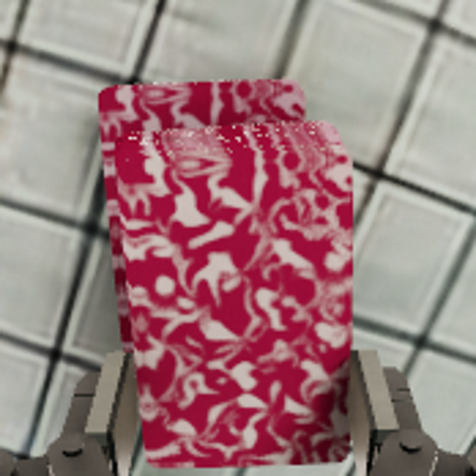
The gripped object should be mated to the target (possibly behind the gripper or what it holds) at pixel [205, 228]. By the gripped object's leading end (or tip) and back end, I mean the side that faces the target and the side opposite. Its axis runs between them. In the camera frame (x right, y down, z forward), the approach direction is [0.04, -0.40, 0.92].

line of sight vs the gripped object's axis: 17°
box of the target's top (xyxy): [94, 77, 303, 360]
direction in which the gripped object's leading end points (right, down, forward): [0.03, -0.28, 0.96]
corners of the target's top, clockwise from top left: (94, 87), (300, 77), (303, 356), (123, 360)
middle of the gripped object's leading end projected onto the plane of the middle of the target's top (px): (237, 253)

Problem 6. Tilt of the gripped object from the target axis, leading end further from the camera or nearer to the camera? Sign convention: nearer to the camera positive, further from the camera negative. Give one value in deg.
-7

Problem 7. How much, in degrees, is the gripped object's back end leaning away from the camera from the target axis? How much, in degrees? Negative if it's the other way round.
-7
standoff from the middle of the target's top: 27.9 mm
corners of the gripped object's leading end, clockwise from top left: (113, 134), (337, 120), (344, 431), (145, 441)
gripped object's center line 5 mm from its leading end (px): (235, 296)

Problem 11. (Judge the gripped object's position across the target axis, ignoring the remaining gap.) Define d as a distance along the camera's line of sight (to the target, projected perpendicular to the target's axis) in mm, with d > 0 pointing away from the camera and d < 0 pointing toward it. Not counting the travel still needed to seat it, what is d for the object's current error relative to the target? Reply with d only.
6.9

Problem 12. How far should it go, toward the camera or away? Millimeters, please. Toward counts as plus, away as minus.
+6.9 mm
